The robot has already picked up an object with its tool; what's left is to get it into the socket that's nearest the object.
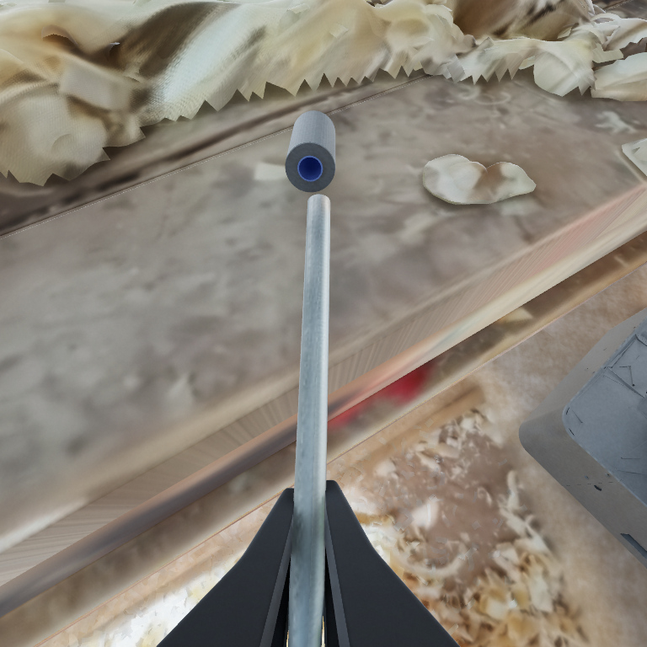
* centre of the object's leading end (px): (319, 200)
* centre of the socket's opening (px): (310, 168)
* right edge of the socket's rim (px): (321, 170)
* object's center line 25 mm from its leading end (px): (317, 256)
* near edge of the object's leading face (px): (320, 192)
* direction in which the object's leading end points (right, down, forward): [0.02, -0.90, 0.44]
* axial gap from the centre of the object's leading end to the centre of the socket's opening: 28 mm
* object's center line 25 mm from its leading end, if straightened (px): (316, 238)
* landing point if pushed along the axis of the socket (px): (321, 169)
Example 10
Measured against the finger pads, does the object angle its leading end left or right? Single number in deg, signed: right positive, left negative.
0.0
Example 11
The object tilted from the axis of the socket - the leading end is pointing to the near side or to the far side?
near side
